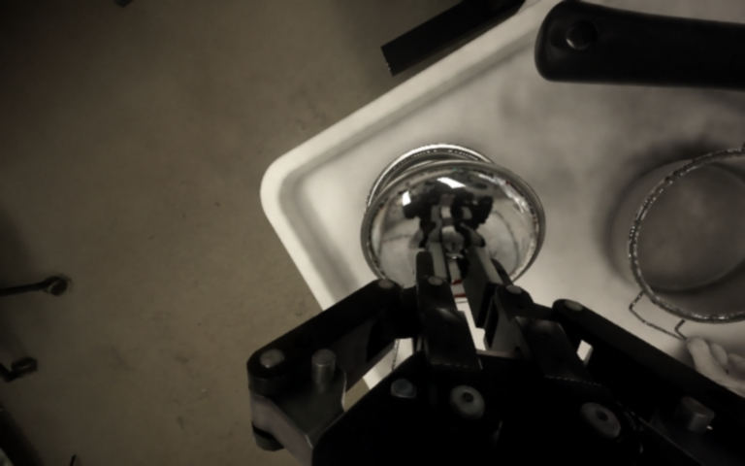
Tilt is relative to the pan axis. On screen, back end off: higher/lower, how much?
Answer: Lower, 24.3°

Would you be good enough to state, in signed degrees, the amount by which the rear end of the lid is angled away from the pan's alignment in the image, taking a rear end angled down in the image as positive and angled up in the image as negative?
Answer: +24.3°

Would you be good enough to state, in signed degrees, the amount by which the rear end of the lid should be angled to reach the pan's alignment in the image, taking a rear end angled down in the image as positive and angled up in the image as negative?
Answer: -24.3°

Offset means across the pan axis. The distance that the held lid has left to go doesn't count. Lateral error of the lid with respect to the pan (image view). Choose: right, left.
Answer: Right

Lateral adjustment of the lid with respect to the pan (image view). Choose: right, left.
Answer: Left

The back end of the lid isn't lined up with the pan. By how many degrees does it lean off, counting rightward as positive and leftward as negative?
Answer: +2.7°

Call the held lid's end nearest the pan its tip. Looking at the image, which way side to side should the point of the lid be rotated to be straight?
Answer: Right

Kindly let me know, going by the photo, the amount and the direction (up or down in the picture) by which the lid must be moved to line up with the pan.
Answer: Up, 3.3 mm

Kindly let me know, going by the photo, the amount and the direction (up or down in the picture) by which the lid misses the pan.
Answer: Down, 3.3 mm

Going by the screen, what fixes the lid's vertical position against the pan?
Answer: Bring it higher
